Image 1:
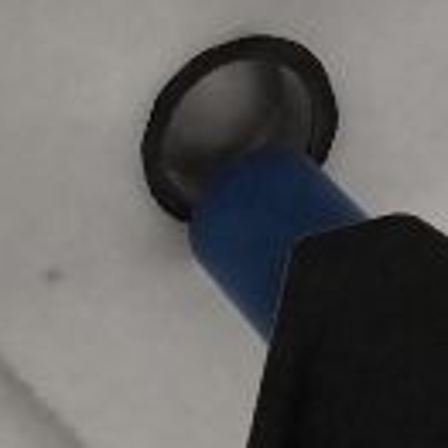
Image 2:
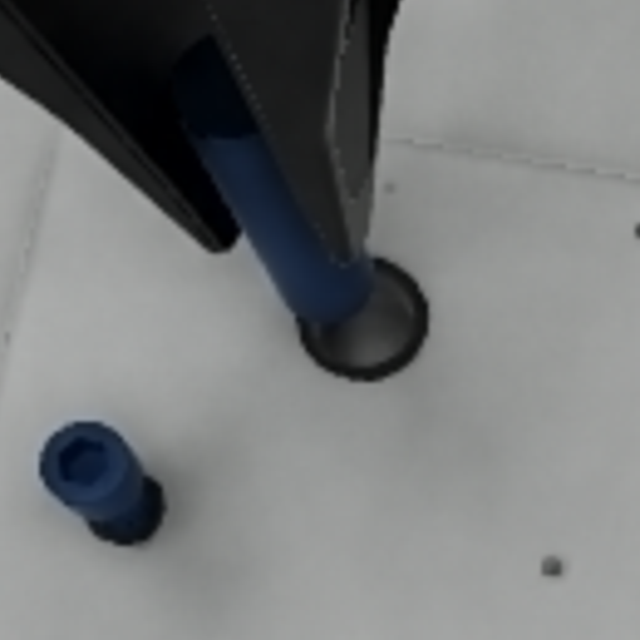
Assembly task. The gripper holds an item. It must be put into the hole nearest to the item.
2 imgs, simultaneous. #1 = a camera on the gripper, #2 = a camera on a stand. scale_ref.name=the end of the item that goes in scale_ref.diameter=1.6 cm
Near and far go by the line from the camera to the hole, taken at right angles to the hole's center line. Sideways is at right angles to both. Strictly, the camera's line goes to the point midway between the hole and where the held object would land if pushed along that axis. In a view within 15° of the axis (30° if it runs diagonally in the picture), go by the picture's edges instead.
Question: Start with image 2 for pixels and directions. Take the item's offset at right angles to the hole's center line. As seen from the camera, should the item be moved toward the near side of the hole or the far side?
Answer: near
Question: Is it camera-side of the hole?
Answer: No.
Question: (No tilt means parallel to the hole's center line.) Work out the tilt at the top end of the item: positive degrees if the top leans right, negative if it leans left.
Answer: -4°
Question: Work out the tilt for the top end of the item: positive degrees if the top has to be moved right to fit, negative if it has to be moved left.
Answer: +4°
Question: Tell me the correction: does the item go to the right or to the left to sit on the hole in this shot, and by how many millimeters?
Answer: To the right, 3.9 millimeters
